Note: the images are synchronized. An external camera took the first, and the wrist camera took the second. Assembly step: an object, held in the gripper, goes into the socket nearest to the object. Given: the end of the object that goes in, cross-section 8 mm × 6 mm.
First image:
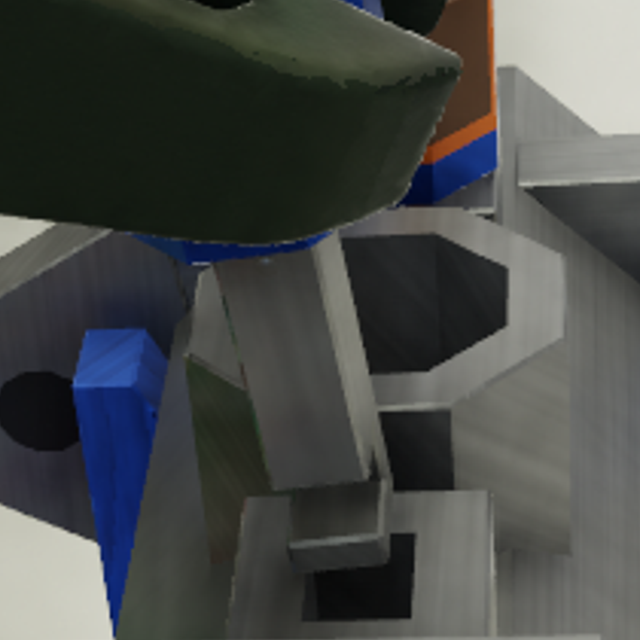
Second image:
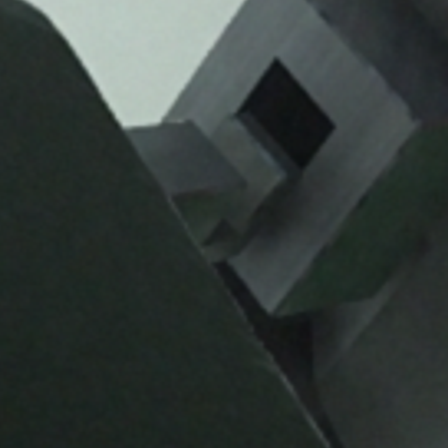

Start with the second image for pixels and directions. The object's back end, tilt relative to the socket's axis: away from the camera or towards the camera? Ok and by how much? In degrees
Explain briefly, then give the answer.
If it were straight, the object would be seen about 39° from end-on
It's seen about 33° from end-on
Its back end leans 39 - 33 = 6° towards the camera, so its leading end points away from the camera
So: 6° towards

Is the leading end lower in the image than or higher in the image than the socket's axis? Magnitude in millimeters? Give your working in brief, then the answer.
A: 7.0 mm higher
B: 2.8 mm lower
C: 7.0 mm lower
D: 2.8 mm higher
Leading end at (243, 184), socket at (271, 138)
Gap along the axis ≈ 1.3 mm
Pushed straight in, it lands at (255, 182)
Its miss has a component of 42.9 px down in the image
Scale that way ≈ 15.16 px/mm
Offset = 42.9 / 15.16 = 2.8 mm
So: B

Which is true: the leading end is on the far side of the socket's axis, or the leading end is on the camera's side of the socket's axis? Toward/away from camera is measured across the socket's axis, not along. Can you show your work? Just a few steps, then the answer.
The second image: leading end at (243, 184), socket at (271, 138)
The first image: leading end at (344, 529), socket at (359, 576)
Let g be the gap along the axis, d the offset away from the second image's camera, and s the offset downward in the second image
s ≈ 2.8 mm
In the second image it looks 2.1 mm out along the axis: 0.62 g + 0.78 d - 0.01 s = 2.1
In the first image it looks -0.7 mm across the axis (right is positive): 0.72 d - 0.69 s = -0.7
Solving: g = 1.3 mm, d = 1.7 mm
So: Far side
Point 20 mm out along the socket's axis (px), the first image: (336, 302)
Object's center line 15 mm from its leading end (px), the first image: (298, 339)
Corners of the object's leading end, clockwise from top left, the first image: (301, 493), (394, 483), (389, 567), (293, 576)
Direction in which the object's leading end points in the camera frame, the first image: [0.25, 0.72, 0.65]
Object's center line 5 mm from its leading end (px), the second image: (202, 191)
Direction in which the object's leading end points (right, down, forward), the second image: [0.58, 0.00, 0.82]
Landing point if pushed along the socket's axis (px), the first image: (345, 546)

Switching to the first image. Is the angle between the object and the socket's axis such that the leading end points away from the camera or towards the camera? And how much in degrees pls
3° away

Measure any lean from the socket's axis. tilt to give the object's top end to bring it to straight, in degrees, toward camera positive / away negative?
-3°

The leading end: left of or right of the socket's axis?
Left
